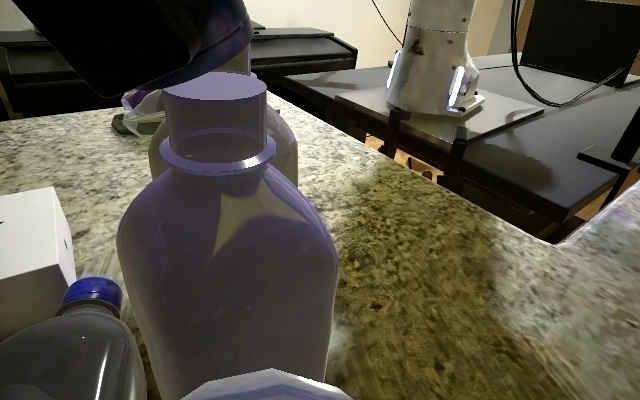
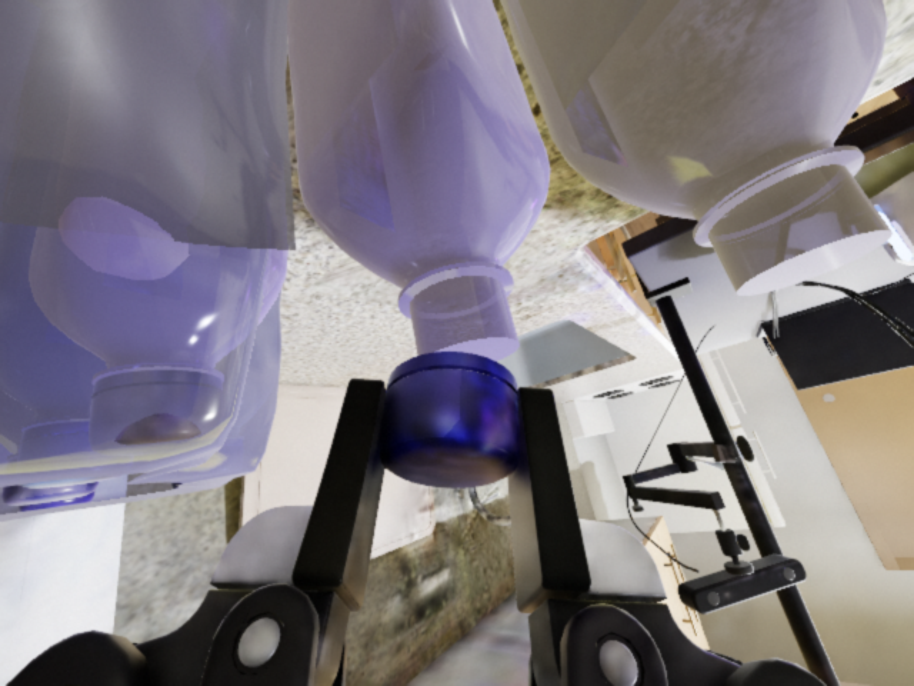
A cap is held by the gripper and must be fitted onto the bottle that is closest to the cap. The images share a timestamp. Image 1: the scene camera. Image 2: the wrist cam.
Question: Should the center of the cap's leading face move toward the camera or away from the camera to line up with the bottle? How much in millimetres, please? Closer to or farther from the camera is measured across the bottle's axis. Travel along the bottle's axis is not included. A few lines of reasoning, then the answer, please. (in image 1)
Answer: Image 1: leading end at (191, 54), bottle at (215, 84)
Image 2: leading end at (452, 389), bottle at (469, 357)
Let g be the gap along the axis, d the offset away from image 1's camera, and s the offset to the right in image 1
s ≈ -4.9 mm
In image 1 it looks 6.5 mm out along the axis: 0.96 g + 0.27 d + 0.01 s = 6.5
In image 2 it looks -5.7 mm across the axis (right is positive): 0.98 d + 0.21 s = -5.7
Solving: g = 8.2 mm, d = -4.8 mm
Final answer: 4.8 mm away
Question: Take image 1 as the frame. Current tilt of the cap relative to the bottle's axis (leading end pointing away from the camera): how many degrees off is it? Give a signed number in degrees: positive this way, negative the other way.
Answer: 6
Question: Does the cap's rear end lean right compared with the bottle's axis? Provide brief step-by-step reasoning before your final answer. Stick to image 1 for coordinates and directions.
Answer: Leading end at (191, 54)
10 mm back along its center line: (167, 8)
If it were straight, that would be at (186, 4)
The difference has a component of 19.1 px left
At about 5.06 px/mm, that's 19.1 / 5.06 = 3.8 mm
Its rear end leans asin(3.8 / 10) = 22° that way, so its leading end points right
Final answer: no
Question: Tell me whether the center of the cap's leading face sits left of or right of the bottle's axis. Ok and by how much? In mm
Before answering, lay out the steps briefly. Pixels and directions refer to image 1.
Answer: Leading end at (191, 54), bottle at (215, 84)
Gap along the axis ≈ 8.1 mm
Pushed straight on, it lands at (195, 89)
Its miss has a component of 20.4 px left
Scale that way ≈ 4.2 px/mm
Offset = 20.4 / 4.2 = 4.9 mm
Final answer: 4.9 mm left
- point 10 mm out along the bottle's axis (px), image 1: (212, 41)
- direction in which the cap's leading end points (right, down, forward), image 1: [0.26, 0.68, 0.69]
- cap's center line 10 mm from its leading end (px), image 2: (450, 428)
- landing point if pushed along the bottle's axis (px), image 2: (446, 358)
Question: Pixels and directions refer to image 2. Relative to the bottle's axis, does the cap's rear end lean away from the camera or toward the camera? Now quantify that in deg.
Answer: 20° toward
